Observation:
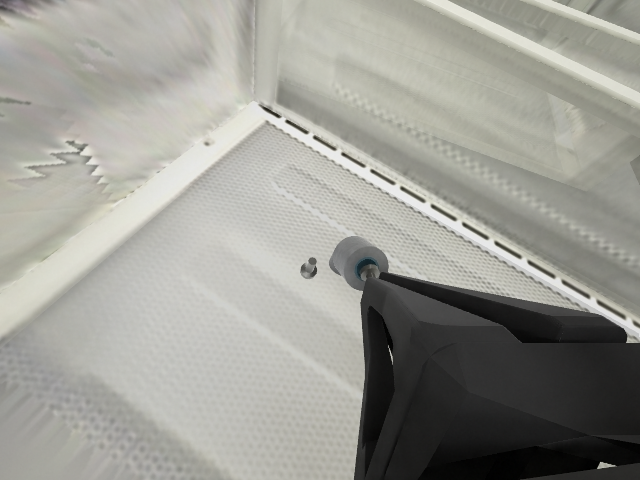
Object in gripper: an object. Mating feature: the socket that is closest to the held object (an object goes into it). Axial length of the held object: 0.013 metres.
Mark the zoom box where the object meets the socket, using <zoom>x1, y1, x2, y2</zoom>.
<zoom>320, 230, 420, 330</zoom>
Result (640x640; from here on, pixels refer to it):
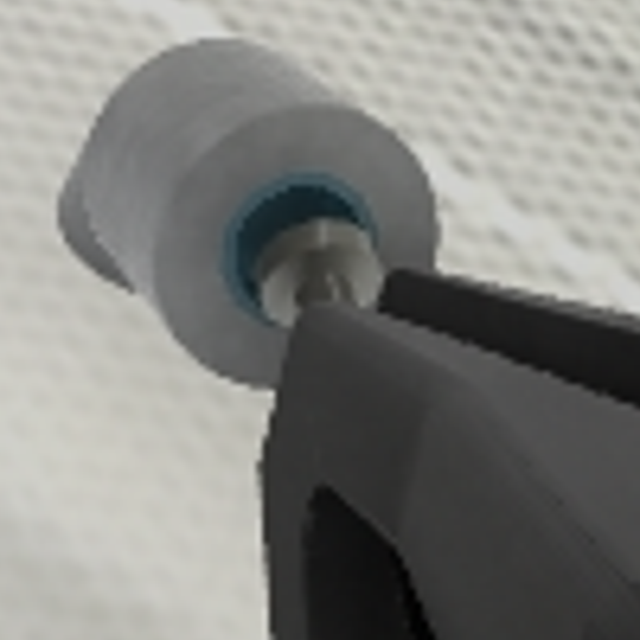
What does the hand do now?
Tilt the object's tail end 3° right and 26° up in the image, pivoting on its leading end. Then push it straight in.
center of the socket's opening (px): (299, 251)
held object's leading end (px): (313, 263)
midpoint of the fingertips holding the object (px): (341, 367)
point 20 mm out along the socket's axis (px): (408, 353)
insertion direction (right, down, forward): [-0.21, -0.24, 0.95]
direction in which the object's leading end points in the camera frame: [-0.13, -0.65, 0.75]
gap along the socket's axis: 2.3 mm
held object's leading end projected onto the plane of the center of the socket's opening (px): (302, 252)
